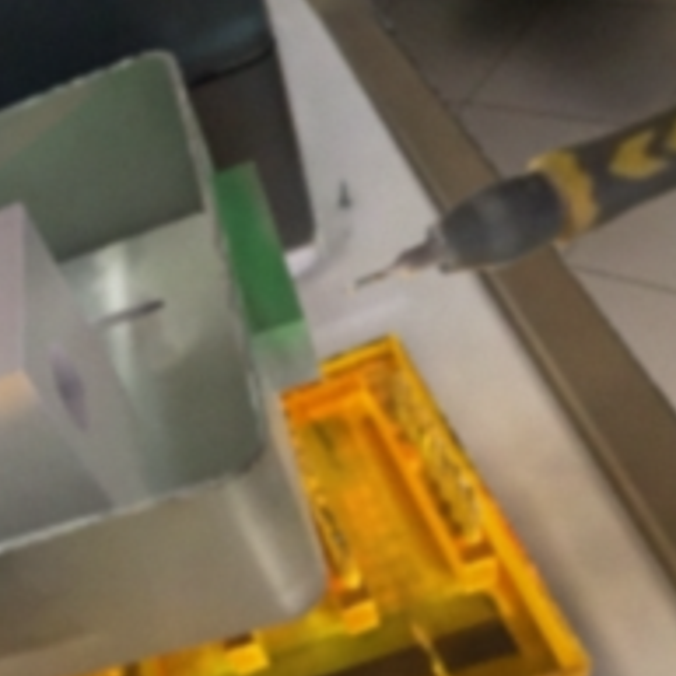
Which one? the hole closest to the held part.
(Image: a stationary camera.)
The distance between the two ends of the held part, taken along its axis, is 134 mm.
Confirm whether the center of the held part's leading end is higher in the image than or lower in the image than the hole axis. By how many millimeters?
Lower, 0.1 mm

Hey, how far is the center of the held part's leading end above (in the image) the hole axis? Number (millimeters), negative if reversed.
-0.1

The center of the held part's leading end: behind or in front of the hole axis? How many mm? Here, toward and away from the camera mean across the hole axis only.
Unclear from this view: somewhere between 7.0 mm in front and 4.0 mm behind. A closer look or another angle would help.

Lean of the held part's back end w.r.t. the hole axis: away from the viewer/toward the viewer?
Away

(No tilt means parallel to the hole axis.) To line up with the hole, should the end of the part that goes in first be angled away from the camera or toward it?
away

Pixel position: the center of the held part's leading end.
(344,290)

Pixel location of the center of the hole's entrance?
(71,388)

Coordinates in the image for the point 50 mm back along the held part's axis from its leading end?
(625,171)

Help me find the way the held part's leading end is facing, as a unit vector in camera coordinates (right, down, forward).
[-0.92, 0.39, 0.05]

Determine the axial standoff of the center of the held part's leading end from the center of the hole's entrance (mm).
50.2 mm

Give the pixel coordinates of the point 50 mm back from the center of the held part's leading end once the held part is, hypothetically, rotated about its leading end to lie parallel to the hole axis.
(651,181)

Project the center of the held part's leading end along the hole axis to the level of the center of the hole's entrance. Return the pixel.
(72,388)
